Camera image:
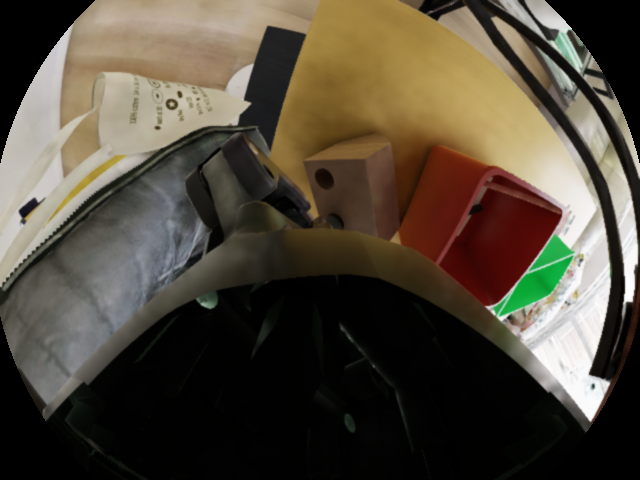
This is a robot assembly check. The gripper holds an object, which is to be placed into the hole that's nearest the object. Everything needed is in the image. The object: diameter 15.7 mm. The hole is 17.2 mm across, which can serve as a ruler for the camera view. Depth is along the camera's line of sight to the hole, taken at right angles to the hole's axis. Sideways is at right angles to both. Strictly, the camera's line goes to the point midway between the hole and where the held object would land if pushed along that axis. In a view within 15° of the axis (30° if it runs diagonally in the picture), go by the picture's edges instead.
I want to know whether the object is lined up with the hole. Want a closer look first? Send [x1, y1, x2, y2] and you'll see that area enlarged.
[290, 160, 390, 260]
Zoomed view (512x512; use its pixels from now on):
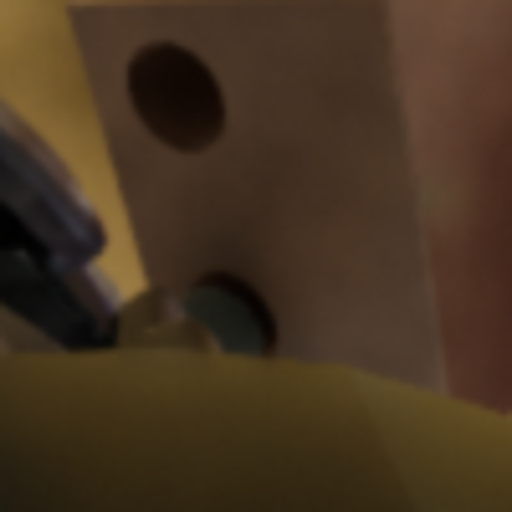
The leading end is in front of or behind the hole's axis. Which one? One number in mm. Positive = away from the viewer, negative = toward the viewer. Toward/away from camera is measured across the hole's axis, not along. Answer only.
2
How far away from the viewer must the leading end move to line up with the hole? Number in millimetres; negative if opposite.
-2
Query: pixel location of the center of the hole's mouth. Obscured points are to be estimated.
[231, 318]
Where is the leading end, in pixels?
[223, 326]
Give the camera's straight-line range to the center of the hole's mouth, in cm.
18.1 cm
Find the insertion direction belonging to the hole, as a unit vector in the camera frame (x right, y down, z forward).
[0.62, -0.56, 0.56]
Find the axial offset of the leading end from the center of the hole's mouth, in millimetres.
1
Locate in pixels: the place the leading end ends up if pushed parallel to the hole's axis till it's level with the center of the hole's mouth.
[227, 323]
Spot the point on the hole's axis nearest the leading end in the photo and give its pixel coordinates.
[228, 321]
